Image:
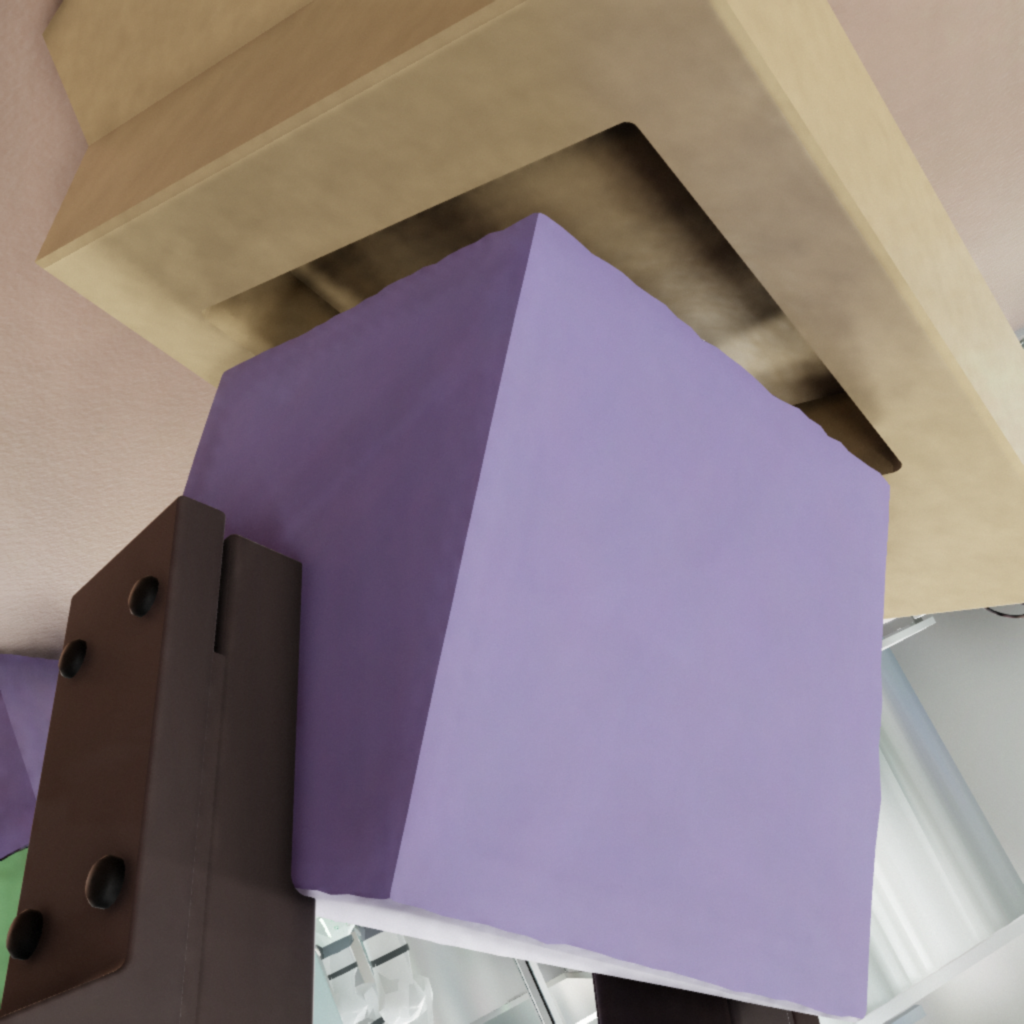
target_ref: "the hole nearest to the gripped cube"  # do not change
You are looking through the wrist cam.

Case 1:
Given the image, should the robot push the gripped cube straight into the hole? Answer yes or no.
No. Swing the gripped cube's back end 5° closer to the camera, pivoting on its leading end. Twist it 8° clockwise, as seen from its back end. Then push it straight in.
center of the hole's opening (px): x=557, y=392
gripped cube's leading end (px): x=550, y=423
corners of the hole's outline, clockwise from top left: x=196, y=312, x=632, y=117, x=907, y=471, x=516, y=546
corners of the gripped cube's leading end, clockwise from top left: x=221, y=368, x=539, y=200, x=898, y=481, x=557, y=550
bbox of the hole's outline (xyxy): [196, 117, 907, 546]
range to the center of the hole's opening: 14.2 cm
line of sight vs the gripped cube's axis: 63°
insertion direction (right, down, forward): [0.17, -0.87, 0.46]
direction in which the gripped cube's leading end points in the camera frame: [0.19, -0.90, 0.38]
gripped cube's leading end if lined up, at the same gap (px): x=551, y=425
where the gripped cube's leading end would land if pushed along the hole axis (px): x=556, y=390
